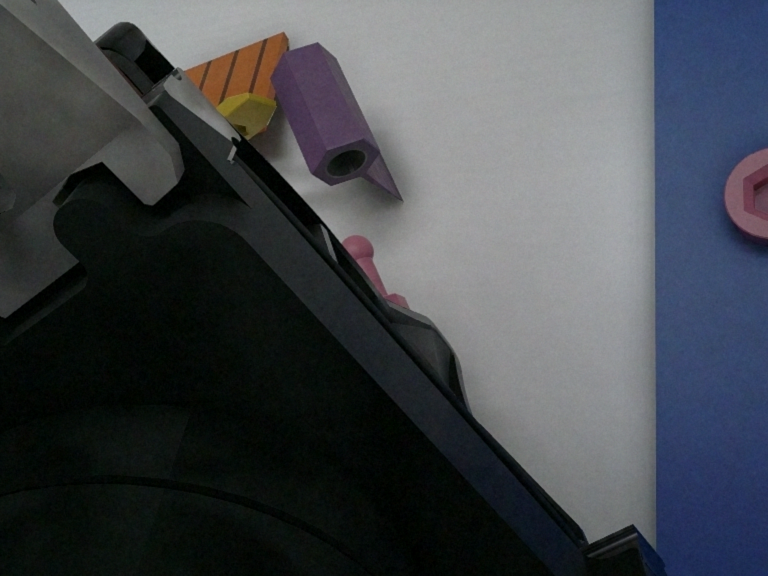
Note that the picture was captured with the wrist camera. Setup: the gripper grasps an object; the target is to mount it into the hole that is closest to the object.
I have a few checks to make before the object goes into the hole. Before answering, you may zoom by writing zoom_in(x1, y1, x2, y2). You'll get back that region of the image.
zoom_in(210, 110, 410, 310)
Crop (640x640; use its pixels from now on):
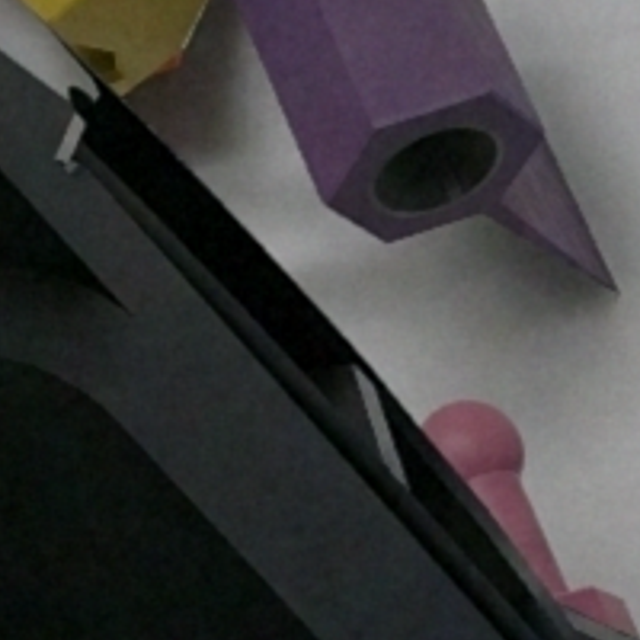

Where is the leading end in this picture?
(448, 409)

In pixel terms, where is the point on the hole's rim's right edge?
(496, 144)

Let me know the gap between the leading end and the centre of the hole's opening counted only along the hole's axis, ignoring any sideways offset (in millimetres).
24

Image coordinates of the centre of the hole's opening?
(436, 170)

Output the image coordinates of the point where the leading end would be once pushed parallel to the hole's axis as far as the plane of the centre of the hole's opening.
(344, 172)

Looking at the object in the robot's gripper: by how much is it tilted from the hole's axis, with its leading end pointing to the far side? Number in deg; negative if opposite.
-1

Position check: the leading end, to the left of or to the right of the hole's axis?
Left

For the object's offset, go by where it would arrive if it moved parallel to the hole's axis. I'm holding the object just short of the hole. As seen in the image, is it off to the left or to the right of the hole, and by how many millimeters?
To the left, 7 mm

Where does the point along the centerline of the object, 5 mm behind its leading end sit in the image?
(470, 461)

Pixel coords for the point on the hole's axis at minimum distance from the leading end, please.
(541, 402)

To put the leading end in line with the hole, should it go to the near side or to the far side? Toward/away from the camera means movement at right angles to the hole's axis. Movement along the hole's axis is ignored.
Far side

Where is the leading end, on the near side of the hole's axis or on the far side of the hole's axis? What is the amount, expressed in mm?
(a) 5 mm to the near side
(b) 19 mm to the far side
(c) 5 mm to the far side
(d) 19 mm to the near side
a

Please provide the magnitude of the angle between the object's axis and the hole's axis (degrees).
1
